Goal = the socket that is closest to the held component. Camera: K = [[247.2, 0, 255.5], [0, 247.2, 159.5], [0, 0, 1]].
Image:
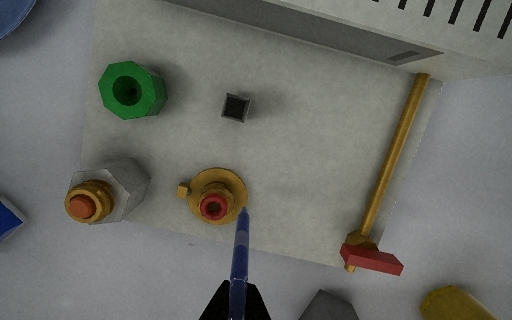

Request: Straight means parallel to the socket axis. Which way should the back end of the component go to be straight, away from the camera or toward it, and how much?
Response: Toward the camera, 6 degrees.
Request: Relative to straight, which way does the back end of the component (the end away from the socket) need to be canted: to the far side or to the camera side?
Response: Camera side
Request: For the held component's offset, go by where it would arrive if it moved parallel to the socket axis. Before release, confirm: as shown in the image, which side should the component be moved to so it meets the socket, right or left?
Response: Left
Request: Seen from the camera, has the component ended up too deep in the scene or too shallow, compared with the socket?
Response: Too shallow
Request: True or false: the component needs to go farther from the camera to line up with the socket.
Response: True
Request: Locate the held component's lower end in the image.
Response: (244,208)
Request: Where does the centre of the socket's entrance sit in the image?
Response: (213,208)
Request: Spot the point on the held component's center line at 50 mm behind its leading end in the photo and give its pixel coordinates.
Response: (239,265)
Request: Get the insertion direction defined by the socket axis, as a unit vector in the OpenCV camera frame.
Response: [-0.01, -0.22, 0.97]
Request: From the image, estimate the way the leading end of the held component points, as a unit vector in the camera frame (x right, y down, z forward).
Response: [-0.01, -0.33, 0.95]
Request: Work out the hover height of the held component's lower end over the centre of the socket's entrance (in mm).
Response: 1.7 mm
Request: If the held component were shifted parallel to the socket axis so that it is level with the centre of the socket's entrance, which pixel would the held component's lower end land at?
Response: (244,207)
